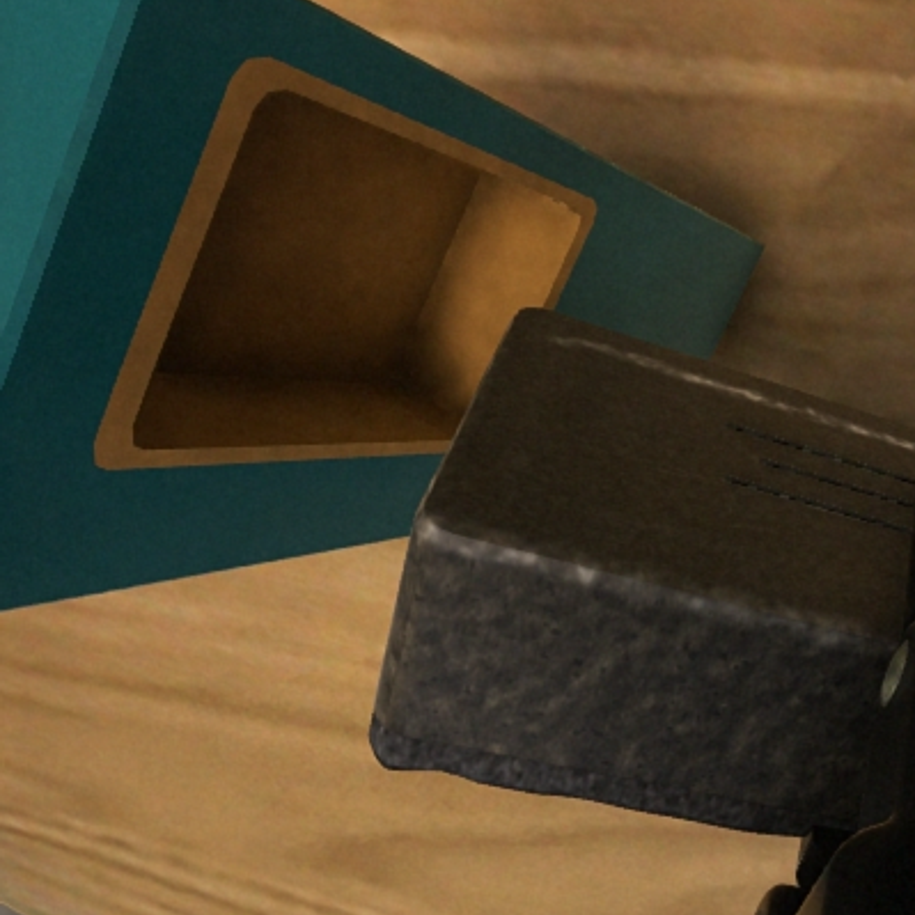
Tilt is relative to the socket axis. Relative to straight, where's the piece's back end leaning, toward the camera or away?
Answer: It's leaning away from the camera.
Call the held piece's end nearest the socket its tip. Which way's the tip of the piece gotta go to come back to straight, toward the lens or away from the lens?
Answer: Away
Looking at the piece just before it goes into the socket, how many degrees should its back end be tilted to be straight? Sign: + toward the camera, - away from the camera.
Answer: +23°
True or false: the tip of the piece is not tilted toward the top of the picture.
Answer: True
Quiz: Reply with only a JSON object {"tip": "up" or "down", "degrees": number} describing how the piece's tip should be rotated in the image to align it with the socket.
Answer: {"tip": "up", "degrees": 16}
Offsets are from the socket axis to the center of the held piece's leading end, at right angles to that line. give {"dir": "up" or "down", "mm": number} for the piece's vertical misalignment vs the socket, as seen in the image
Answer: {"dir": "down", "mm": 16}
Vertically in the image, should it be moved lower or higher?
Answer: Higher
